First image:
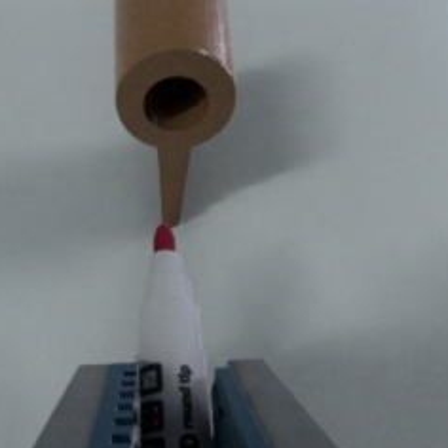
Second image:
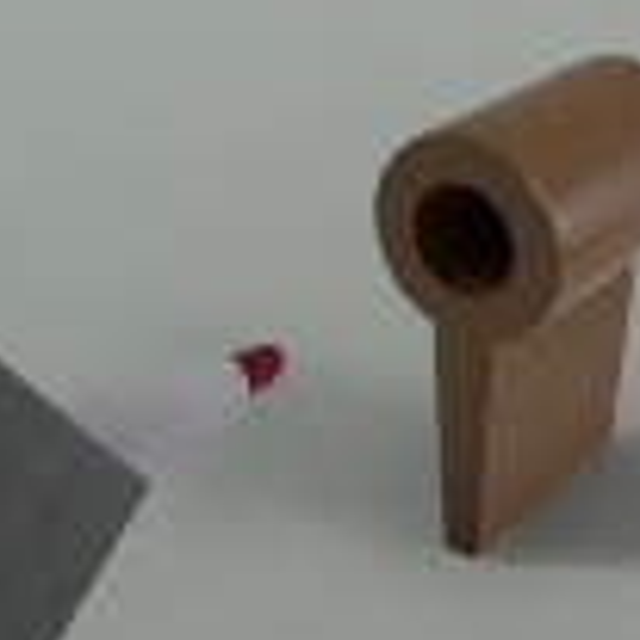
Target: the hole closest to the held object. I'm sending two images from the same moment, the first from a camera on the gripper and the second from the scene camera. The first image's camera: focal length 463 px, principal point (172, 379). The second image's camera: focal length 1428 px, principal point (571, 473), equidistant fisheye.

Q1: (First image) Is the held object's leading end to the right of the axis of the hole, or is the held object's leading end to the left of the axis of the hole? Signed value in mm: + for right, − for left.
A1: -3.6

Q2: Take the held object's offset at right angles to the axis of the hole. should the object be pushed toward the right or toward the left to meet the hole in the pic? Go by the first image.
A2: toward the right

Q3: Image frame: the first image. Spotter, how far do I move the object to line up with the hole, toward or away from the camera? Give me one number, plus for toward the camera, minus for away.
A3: +2.9 mm

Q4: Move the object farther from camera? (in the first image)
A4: No

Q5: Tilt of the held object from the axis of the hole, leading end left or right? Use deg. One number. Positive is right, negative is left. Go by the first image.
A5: -0.3

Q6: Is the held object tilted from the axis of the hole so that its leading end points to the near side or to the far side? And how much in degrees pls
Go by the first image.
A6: far side, 2.7°
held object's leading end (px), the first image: (163, 224)
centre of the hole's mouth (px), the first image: (176, 105)
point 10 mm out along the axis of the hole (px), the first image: (178, 148)
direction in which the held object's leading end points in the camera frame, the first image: [-0.05, -0.95, 0.30]
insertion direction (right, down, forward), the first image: [-0.04, -0.97, 0.25]
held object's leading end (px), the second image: (280, 353)
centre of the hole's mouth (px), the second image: (462, 241)
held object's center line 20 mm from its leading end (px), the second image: (125, 442)
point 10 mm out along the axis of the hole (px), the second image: (403, 277)
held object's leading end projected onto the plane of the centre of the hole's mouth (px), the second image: (436, 258)
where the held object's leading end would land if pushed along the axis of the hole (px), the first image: (158, 118)

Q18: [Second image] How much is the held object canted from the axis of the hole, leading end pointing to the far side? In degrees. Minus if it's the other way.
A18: 1.9
